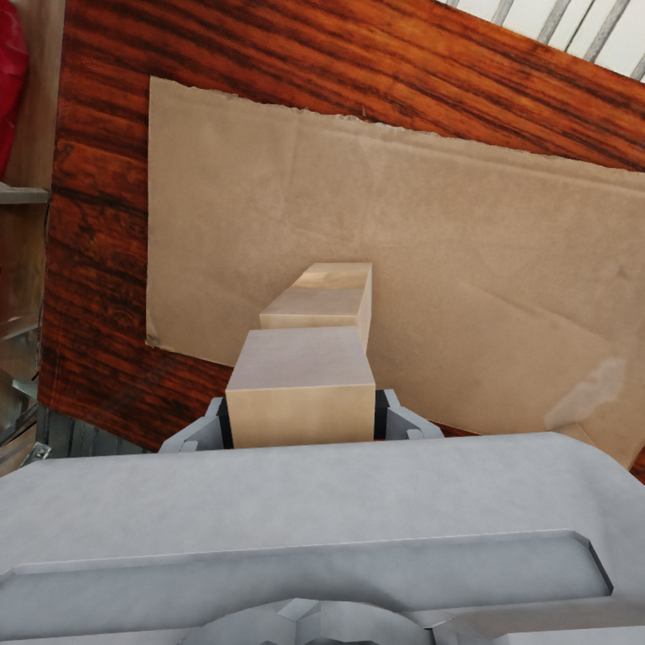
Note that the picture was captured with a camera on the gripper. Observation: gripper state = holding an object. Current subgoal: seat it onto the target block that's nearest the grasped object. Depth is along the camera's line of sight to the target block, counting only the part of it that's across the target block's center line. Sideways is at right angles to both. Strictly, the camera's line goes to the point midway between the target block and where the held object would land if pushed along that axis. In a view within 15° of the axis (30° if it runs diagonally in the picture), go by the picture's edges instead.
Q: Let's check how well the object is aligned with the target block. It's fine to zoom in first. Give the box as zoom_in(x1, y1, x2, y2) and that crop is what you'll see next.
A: zoom_in(220, 270, 440, 490)
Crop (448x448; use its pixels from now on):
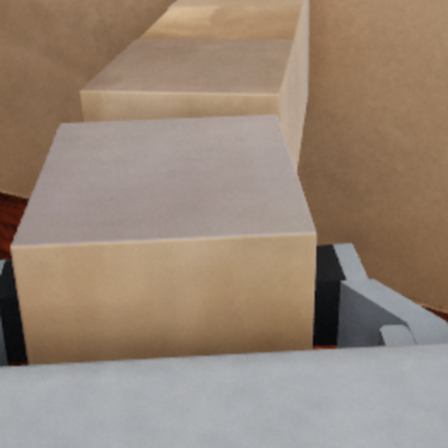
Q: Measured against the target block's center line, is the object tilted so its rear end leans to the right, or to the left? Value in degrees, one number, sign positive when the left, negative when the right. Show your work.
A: Leading end at (173, 216)
50 mm back along its center line: (170, 334)
If it were straight, that would be at (122, 326)
The difference has a component of 47.1 px to the right
At about 4.59 px/mm, that's 47.1 / 4.59 = 10.3 mm
Its rear end leans asin(10.3 / 50) = 12° that way, so its leading end points to the left
=> -12
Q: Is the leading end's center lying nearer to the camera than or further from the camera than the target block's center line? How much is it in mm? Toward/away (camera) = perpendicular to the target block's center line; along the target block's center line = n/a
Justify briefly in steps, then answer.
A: Leading end at (173, 216), target block at (182, 190)
Gap along the axis ≈ 9.2 mm
Pushed straight on, it lands at (180, 201)
Its miss has a component of 10.7 px further from the camera
Scale that way ≈ 2.96 px/mm
Offset = 10.7 / 2.96 = 3.6 mm
=> further, 3.6 mm
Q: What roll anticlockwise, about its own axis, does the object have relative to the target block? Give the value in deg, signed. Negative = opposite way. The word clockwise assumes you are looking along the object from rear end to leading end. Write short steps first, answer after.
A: Across its leading end, its midline runs from (70, 220) to (276, 212)
Matched to the target block, that would run from (70, 222) to (276, 210)
So it's rolled about 1° clockwise
=> -1
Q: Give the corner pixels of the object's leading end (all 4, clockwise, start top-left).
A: (59, 121), (277, 113), (275, 300), (80, 308)
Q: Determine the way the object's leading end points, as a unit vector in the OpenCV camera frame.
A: [-0.03, -0.38, 0.93]
